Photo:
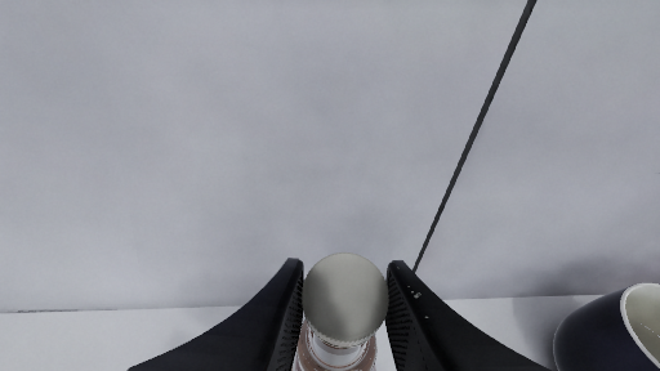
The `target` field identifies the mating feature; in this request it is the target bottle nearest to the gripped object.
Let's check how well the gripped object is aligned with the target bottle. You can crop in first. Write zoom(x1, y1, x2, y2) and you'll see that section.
zoom(290, 231, 430, 371)
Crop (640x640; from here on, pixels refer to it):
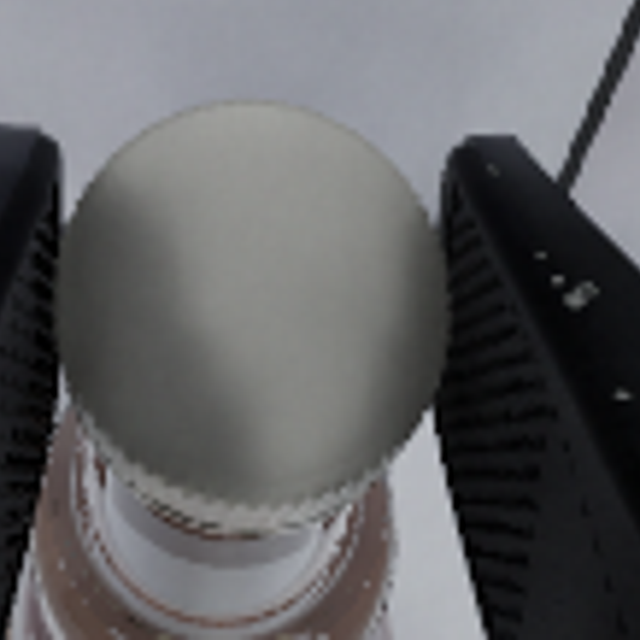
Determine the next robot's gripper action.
Swing the gripped object's top 12.1° to the far side, pivoting on its leading end. Move the gripped object 3.8 mm to the near side. Then guide it straight on.
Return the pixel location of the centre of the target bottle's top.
[227, 413]
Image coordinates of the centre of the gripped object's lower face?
[244, 330]
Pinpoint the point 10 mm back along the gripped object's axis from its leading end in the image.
[249, 302]
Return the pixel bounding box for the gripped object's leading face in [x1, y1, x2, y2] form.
[62, 153, 428, 535]
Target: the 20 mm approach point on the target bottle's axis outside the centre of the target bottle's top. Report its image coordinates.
[242, 312]
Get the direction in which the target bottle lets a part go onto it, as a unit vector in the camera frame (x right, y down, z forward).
[-0.04, 0.71, 0.70]
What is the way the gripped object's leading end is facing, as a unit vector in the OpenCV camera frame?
[0.00, 0.55, 0.84]
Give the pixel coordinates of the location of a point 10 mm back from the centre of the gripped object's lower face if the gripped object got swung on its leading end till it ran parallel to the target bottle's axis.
[253, 276]
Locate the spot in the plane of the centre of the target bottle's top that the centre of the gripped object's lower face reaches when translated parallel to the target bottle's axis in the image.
[238, 372]
